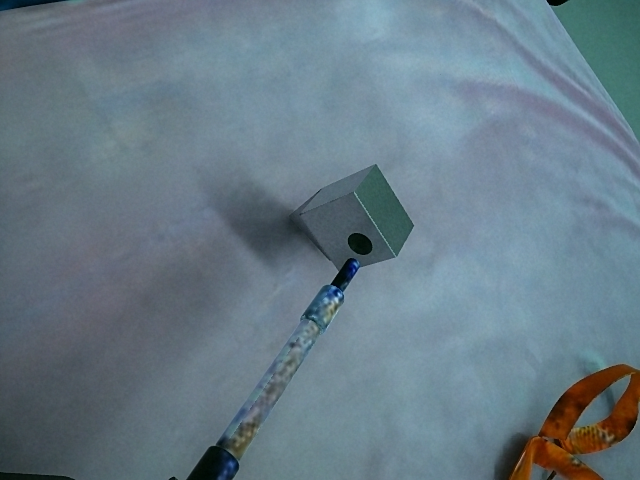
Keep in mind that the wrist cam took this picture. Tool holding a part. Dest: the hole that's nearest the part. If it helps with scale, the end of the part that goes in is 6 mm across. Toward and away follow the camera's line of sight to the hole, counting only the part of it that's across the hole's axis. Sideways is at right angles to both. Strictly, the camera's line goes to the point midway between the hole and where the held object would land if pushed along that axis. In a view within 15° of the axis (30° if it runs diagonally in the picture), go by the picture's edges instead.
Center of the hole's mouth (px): [359, 244]
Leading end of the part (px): [354, 262]
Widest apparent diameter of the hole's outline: 27 px
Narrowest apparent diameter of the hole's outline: 19 px
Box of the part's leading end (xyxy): [347, 256, 360, 268]
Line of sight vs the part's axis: 47 degrees
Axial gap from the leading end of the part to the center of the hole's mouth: 8 mm
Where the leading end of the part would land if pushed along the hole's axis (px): [361, 251]

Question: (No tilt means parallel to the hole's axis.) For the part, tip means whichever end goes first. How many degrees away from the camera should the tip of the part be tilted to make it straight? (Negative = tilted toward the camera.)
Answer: 2°

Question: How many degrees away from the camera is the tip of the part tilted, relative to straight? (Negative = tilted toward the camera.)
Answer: -2°

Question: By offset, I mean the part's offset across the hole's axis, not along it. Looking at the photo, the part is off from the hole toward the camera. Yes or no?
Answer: No
